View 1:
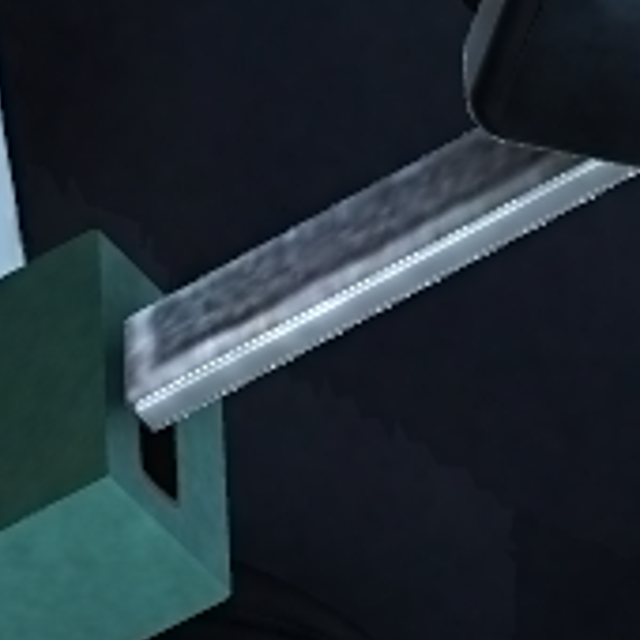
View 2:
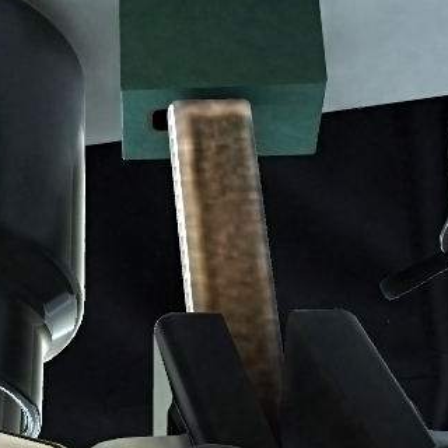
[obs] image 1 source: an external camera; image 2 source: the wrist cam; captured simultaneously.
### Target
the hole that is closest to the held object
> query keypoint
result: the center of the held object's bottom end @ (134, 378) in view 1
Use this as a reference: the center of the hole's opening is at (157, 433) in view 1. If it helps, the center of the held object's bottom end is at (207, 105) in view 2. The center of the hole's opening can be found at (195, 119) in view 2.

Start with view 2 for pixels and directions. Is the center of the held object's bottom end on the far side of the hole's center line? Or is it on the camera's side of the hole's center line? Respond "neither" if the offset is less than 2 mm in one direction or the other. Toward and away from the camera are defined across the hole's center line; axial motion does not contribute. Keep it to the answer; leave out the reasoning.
camera's side
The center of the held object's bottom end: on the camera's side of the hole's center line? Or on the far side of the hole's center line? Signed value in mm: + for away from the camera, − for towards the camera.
-4.5
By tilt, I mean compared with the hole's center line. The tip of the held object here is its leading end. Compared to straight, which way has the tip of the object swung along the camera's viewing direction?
Toward the camera
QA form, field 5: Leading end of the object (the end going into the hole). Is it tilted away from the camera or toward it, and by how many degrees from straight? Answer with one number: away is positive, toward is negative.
-2°
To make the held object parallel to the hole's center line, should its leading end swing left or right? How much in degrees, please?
right, 3°
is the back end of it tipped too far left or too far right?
right
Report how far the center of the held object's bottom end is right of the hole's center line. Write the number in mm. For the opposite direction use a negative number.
1.6
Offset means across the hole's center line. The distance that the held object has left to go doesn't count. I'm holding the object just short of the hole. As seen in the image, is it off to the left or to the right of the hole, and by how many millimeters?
To the right, 1.6 mm
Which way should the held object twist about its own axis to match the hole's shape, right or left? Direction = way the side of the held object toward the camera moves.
left
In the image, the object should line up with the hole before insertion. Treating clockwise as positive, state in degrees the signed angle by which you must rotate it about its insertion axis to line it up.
-4°
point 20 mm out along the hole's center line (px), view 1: (378, 318)
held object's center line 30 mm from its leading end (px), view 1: (472, 196)
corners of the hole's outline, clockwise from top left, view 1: (136, 360), (173, 396), (178, 506), (141, 470)
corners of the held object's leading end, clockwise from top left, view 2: (168, 97), (250, 95), (246, 112), (165, 115)
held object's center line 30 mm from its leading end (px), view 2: (230, 307)
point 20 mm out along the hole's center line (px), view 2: (201, 245)
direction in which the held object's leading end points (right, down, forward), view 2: [0.00, -0.87, 0.49]
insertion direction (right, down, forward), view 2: [0.06, -0.86, 0.50]
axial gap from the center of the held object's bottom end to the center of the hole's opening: 1.2 mm
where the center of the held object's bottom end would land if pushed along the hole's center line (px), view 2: (207, 97)
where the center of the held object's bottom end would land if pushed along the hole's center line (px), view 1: (121, 385)
